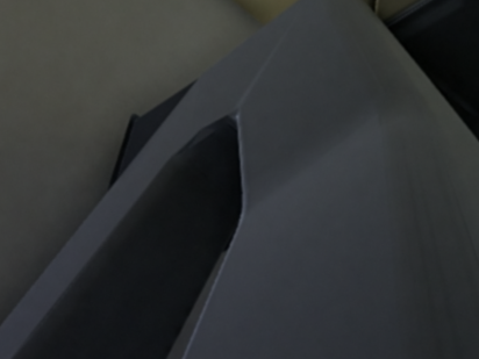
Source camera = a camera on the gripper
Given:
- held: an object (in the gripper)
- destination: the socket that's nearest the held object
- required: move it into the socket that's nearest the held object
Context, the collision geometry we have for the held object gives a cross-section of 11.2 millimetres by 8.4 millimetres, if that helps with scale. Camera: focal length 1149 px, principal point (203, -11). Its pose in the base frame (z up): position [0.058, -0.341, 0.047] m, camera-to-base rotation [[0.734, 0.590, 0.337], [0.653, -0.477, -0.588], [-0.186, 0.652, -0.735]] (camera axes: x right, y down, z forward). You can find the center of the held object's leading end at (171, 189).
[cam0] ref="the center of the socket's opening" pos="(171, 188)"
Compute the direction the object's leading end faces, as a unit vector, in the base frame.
[0.00, -1.00, 0.00]
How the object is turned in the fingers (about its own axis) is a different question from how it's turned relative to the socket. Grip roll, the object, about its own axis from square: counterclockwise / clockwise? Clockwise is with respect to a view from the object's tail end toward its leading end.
counterclockwise
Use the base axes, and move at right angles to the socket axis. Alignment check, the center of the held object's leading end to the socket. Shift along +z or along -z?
-z
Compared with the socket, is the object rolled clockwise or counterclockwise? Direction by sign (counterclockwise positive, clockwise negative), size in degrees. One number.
0
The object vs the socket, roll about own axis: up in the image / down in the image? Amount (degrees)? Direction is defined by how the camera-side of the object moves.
0 degrees
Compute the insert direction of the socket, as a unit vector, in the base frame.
[0.00, -1.00, 0.00]
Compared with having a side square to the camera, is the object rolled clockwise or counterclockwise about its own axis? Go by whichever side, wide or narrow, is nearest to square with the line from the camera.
counterclockwise
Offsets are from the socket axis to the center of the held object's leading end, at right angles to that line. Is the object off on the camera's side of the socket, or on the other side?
the camera's side
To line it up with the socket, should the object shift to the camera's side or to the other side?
the other side
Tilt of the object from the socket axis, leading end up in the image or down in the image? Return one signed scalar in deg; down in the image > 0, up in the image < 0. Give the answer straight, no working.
0
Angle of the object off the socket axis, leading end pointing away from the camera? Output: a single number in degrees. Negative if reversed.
0
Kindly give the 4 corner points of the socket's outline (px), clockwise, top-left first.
(132, 111), (231, 183), (212, 267), (106, 193)
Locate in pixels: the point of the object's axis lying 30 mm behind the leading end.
(438, 31)
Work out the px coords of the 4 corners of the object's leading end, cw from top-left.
(133, 118), (226, 186), (209, 262), (110, 193)
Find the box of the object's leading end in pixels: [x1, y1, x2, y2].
[110, 118, 226, 262]
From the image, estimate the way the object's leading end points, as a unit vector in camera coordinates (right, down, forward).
[-0.65, 0.48, 0.59]
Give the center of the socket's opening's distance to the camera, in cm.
10.5 cm
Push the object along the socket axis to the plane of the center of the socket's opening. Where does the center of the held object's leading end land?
(154, 199)
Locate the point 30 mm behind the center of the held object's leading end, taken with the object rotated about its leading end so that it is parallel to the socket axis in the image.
(438, 32)
